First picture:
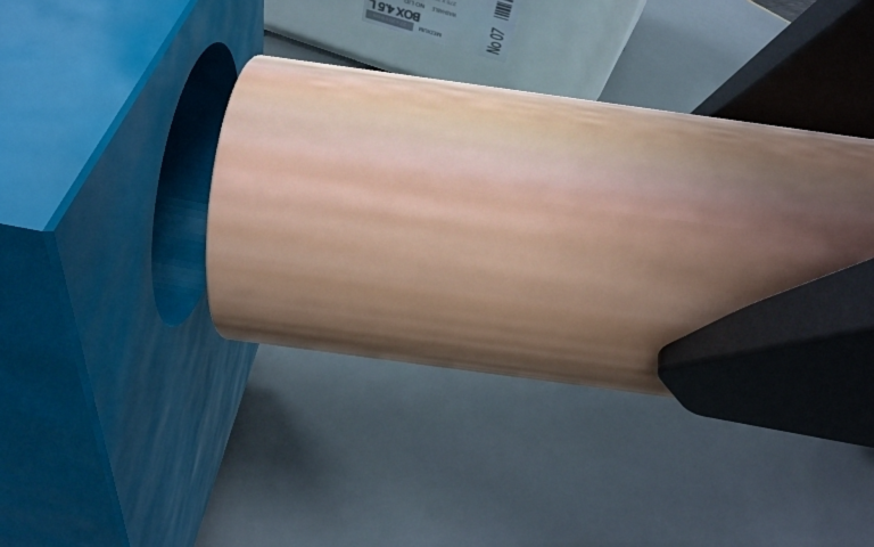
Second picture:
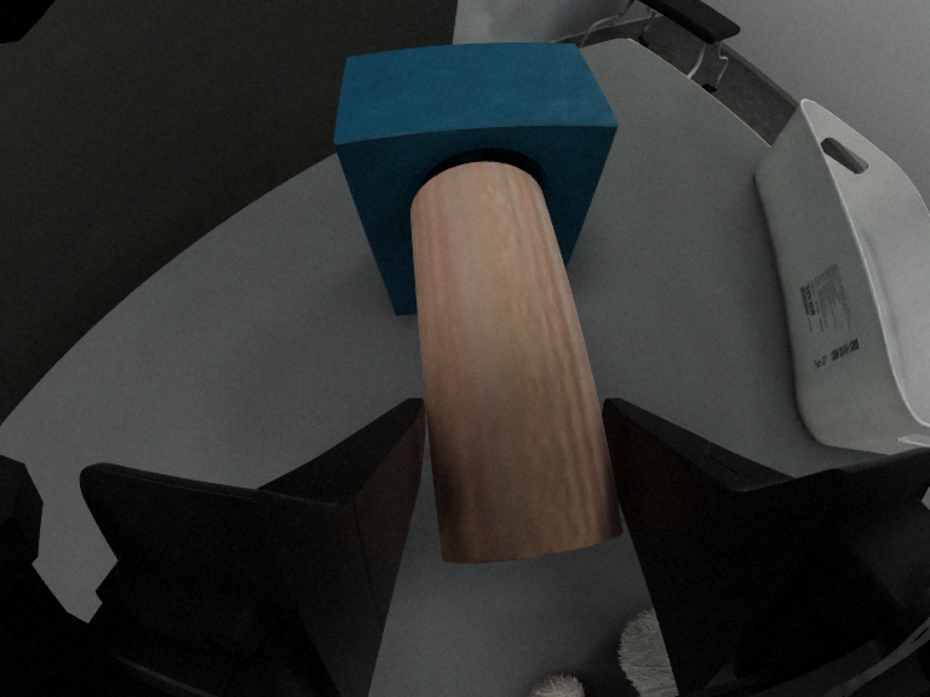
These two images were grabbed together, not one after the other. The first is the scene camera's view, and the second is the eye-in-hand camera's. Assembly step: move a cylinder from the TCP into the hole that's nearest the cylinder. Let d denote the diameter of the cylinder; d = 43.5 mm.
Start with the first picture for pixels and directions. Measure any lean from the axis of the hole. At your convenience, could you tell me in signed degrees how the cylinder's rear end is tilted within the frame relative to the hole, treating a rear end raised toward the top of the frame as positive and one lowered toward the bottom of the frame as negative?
+3.1°

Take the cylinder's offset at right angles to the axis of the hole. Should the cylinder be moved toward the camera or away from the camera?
away from the camera

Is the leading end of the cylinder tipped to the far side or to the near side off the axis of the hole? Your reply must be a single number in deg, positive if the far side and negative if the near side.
+1.5

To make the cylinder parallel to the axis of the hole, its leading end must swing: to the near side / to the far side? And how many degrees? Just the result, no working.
Near side, 1.5°
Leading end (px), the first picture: (246, 198)
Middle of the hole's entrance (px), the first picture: (201, 186)
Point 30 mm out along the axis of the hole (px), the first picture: (387, 222)
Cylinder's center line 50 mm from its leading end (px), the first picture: (565, 242)
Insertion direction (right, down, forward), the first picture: [-0.98, -0.18, -0.05]
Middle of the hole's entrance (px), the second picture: (483, 195)
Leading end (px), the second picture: (477, 210)
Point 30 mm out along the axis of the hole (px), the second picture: (495, 270)
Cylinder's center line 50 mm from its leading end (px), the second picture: (502, 351)
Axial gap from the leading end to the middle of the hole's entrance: 8 mm
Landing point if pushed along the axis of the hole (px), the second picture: (474, 192)
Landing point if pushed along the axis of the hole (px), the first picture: (195, 189)

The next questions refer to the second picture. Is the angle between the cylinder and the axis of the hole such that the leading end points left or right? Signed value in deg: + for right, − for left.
-1.4
